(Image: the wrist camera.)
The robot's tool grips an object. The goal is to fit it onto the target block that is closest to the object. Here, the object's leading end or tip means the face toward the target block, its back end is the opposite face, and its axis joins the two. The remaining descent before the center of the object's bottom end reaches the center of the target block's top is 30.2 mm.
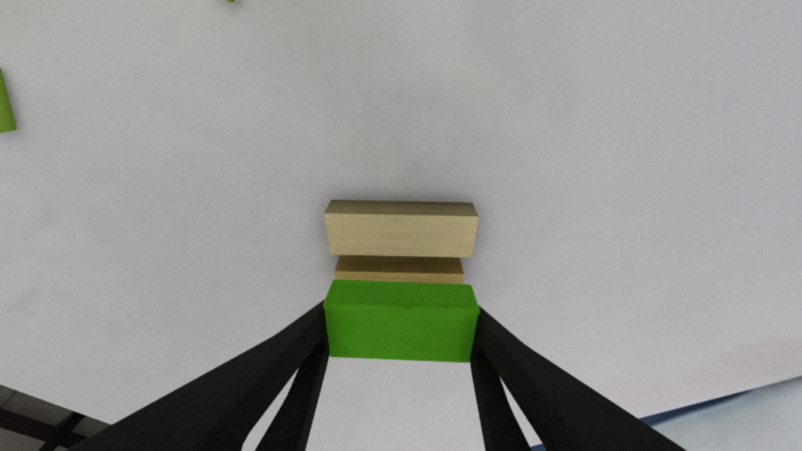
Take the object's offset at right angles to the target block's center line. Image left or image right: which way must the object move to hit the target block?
Image left

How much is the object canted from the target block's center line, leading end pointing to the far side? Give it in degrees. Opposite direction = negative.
6

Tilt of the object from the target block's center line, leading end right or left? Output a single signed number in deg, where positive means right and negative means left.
1

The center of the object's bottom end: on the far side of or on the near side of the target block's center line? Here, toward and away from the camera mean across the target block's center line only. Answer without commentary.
Far side

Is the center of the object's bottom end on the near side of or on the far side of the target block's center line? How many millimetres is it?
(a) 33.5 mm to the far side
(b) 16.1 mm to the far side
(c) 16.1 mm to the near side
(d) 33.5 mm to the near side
b

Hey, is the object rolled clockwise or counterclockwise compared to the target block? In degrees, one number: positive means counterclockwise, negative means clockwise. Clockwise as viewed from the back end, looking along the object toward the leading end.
0
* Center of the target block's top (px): (400,236)
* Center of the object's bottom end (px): (401,307)
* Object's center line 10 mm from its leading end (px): (400,325)
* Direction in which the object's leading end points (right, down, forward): [0.03, -0.43, 0.90]
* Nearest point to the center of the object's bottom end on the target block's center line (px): (399,279)
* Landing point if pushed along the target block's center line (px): (402,262)
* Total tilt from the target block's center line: 6°
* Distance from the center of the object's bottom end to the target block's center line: 16.1 mm
